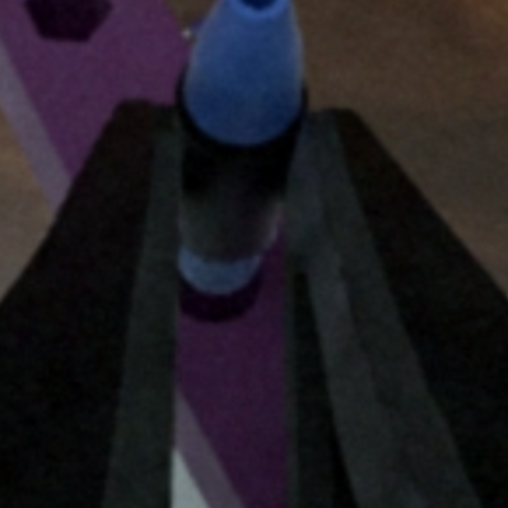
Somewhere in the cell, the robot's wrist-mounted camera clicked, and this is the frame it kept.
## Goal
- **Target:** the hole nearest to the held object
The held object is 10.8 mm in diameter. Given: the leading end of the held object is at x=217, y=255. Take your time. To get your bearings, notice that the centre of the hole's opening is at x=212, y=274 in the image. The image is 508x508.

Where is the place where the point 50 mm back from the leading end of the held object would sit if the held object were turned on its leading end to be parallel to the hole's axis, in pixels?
x=248, y=27
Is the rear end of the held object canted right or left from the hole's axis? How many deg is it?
0°
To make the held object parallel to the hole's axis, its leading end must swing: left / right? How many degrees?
0°
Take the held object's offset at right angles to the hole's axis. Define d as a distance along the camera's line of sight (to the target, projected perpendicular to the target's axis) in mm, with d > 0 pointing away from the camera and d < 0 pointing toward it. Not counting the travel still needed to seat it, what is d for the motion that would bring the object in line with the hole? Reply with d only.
2
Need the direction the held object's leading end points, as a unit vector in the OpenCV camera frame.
[-0.08, 0.51, 0.86]
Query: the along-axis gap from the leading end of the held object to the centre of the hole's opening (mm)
13 mm
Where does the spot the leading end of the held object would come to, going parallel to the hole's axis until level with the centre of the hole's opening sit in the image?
x=212, y=291
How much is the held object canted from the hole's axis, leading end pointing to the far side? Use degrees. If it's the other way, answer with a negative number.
-1
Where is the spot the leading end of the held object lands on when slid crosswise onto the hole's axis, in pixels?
x=217, y=237
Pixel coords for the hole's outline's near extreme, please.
x=206, y=322
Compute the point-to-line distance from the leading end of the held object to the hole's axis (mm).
2 mm
